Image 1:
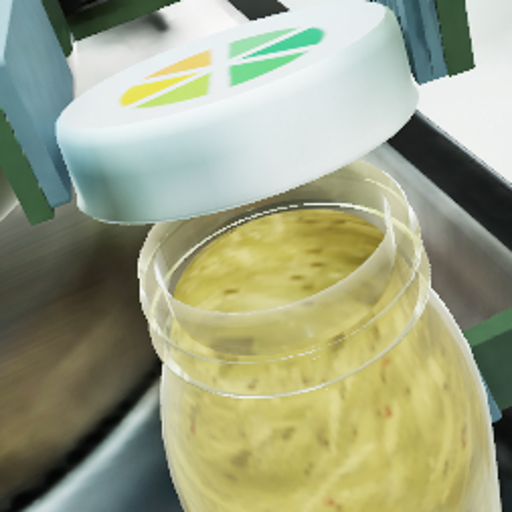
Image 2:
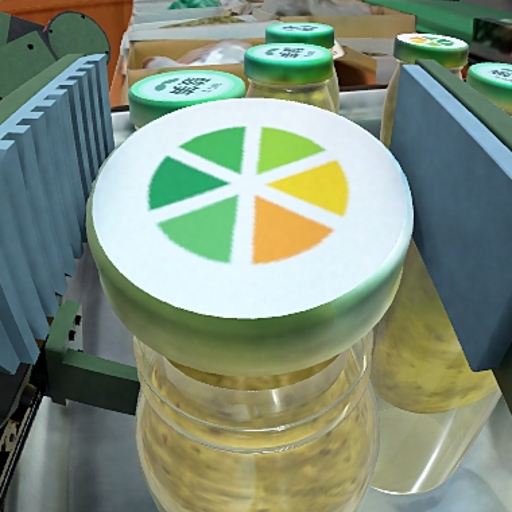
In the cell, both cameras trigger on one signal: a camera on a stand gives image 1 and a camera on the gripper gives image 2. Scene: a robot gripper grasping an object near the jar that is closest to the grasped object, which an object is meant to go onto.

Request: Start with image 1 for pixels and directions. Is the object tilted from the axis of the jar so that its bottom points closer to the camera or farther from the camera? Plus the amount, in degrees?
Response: Closer, 13.9°
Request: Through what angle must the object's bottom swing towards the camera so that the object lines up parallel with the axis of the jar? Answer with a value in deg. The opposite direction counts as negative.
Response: -13.9
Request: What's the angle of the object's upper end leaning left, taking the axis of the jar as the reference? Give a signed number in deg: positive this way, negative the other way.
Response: 0.3
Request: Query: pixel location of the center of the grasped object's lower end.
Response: (242, 147)
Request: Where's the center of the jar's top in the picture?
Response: (266, 228)
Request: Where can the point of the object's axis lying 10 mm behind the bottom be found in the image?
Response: (223, 82)
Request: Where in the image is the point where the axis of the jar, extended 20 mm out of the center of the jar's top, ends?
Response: (235, 119)
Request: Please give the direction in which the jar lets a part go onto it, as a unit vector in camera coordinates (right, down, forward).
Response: [0.30, 0.69, 0.65]
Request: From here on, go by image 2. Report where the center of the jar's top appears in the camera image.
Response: (252, 307)
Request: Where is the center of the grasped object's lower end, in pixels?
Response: (250, 237)
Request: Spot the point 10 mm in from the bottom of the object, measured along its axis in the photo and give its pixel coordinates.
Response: (248, 195)
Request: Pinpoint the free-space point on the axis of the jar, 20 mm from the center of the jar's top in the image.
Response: (249, 219)
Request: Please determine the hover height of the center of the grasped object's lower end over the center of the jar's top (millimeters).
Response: 16 mm
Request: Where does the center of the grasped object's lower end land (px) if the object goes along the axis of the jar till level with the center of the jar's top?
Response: (252, 304)
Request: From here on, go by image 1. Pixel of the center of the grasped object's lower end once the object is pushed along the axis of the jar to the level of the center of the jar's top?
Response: (267, 231)
